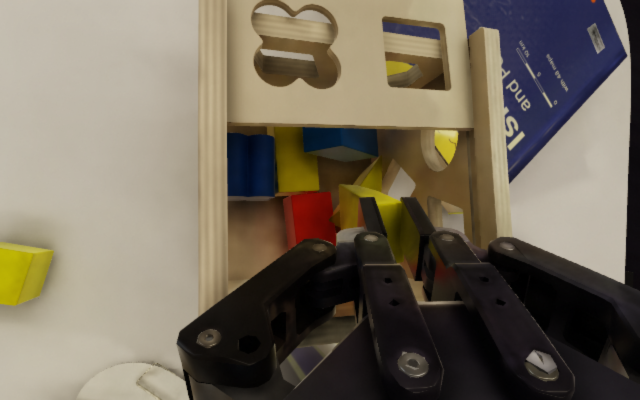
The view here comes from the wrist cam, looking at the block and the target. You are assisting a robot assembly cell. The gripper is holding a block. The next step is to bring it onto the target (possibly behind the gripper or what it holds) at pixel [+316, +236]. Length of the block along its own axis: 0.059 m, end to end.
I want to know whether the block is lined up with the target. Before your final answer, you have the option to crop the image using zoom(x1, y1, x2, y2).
zoom(220, 90, 430, 300)
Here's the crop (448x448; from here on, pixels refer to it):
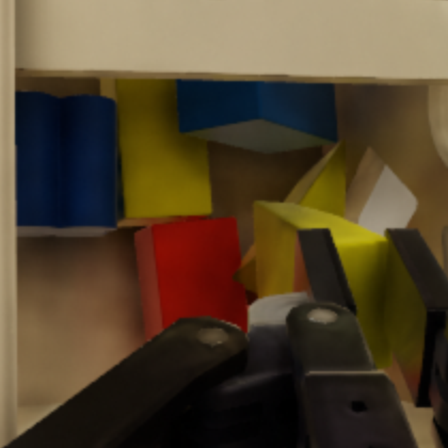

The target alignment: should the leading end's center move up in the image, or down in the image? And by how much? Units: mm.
18 mm down

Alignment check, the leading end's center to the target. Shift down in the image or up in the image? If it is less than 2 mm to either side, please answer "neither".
Down

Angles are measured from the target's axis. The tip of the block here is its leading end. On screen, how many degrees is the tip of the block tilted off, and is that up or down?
16°, up

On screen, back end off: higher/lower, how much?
Lower, 16°

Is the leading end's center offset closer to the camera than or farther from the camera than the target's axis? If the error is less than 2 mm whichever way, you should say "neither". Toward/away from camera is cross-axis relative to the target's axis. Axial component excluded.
Farther

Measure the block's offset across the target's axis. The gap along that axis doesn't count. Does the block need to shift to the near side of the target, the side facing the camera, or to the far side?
near

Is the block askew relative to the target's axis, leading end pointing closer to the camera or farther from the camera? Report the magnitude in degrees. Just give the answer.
4° farther

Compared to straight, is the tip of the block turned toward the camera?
No
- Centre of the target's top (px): (205,312)
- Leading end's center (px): (276,247)
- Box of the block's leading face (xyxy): [252, 200, 300, 298]
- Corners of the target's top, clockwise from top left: (151,223), (237,215), (259,399), (173,414)
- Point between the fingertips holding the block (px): (353,266)
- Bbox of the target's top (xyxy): [151, 215, 259, 414]
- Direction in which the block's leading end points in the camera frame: [-0.24, -0.20, 0.95]
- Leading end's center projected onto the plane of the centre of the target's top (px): (244,253)
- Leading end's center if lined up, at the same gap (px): (234,313)
